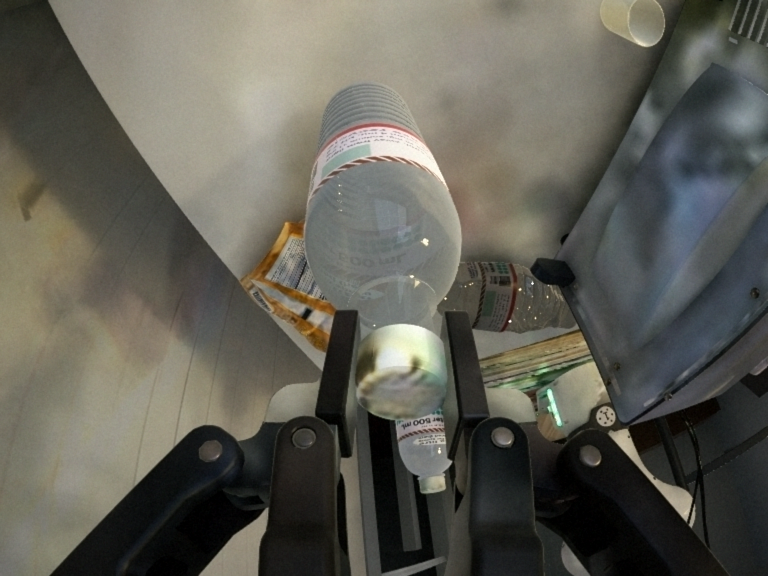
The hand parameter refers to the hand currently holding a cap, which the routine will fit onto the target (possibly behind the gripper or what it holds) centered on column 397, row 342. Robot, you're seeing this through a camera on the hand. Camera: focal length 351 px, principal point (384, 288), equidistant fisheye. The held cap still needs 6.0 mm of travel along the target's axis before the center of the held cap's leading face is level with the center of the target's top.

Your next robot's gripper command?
Swing the cap's tail end 6° right and 14° farther from the camera, pivoting on its leading end. Move the cap 0.7 mm left. Then guide it straight on.

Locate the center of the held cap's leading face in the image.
(401, 358)

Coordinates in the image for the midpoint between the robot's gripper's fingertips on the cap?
(402, 332)

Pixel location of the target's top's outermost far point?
(400, 361)

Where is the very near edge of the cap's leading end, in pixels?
(398, 324)

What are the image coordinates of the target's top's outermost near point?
(393, 319)

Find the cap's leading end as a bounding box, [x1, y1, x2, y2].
[356, 324, 447, 387]

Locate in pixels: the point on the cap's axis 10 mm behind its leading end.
(401, 384)

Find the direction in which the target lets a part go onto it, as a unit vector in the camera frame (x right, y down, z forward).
[-0.09, -0.74, 0.67]

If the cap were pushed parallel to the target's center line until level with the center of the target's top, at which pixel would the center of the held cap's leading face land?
(399, 341)
